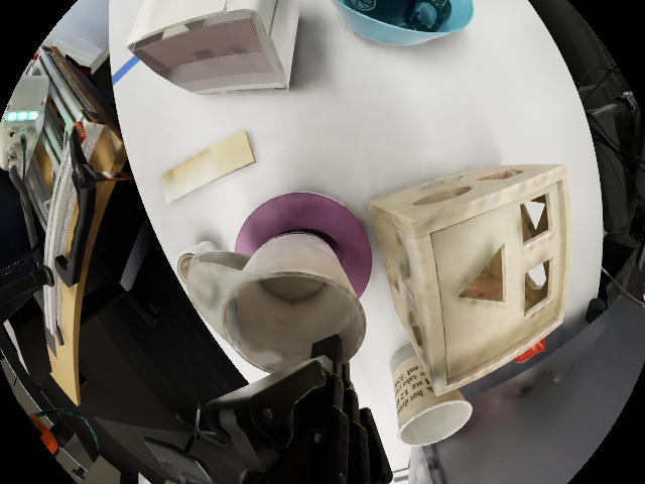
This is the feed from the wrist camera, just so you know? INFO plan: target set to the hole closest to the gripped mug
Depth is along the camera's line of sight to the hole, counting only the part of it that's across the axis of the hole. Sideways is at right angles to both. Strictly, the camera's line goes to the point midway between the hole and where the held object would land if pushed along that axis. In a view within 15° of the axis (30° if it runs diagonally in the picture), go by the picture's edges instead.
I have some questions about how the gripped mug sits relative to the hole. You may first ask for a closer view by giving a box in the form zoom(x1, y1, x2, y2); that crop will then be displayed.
zoom(190, 200, 390, 400)
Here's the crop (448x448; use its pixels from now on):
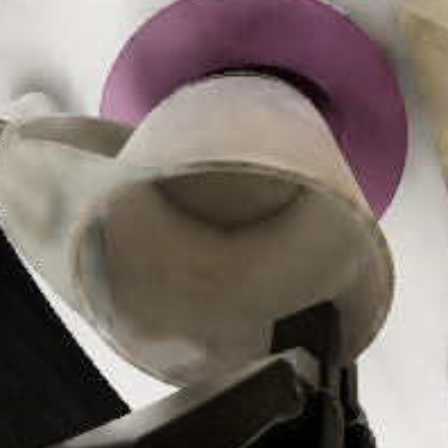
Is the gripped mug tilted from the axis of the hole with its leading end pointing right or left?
left
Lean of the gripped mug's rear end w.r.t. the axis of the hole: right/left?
right
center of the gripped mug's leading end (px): x=231, y=153
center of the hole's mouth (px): x=248, y=145
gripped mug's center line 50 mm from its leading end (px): x=232, y=202
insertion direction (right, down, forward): [0.02, -0.23, 0.97]
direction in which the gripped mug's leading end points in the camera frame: [-0.12, -0.24, 0.96]
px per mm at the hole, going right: 2.2
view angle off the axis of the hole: 20°
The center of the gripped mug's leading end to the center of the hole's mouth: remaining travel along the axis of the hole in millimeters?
Hard to tell at this size: roughly 0 to 24 mm. A closer look would help.
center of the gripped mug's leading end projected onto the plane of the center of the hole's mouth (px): x=234, y=144
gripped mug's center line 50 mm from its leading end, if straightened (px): x=212, y=201
